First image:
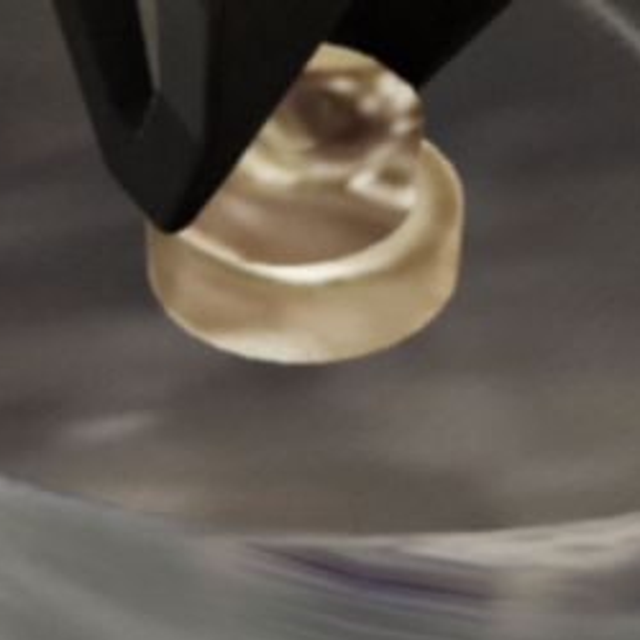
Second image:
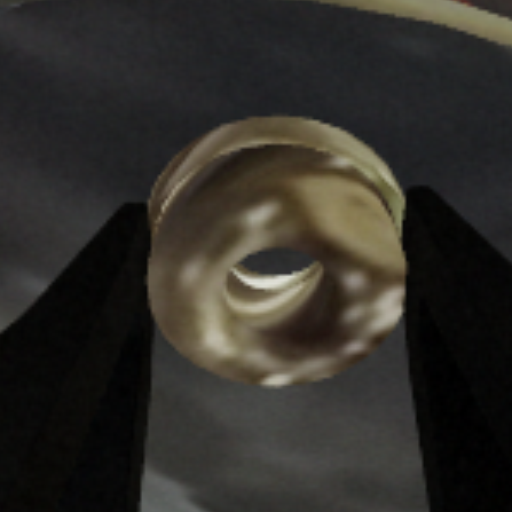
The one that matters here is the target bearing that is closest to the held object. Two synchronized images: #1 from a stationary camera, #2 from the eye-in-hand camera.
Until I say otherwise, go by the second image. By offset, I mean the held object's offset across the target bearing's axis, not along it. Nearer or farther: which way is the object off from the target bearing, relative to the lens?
Nearer
